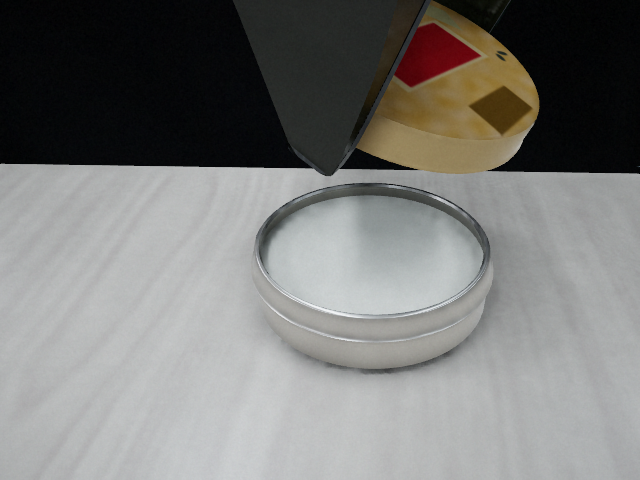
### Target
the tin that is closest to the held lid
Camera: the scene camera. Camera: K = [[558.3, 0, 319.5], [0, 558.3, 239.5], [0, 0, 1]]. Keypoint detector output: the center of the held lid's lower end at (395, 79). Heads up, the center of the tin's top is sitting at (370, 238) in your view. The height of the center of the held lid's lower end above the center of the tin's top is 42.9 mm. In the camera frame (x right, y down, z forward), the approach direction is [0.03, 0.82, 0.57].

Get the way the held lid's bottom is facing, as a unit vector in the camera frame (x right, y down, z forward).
[-0.29, 0.65, 0.70]

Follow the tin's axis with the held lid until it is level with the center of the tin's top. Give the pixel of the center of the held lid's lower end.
(389, 221)

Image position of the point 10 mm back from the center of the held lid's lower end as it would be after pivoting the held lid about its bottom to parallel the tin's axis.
(397, 39)

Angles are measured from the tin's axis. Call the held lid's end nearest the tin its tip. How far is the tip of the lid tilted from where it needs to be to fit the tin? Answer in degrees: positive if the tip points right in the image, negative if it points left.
-20°

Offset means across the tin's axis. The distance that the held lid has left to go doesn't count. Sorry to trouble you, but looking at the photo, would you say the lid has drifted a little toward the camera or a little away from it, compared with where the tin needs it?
away

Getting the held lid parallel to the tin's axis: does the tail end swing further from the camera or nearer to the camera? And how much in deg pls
Further, 10°

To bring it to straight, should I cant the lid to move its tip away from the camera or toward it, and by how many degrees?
Tip toward the camera, 10°

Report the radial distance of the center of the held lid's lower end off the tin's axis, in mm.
10.6 mm
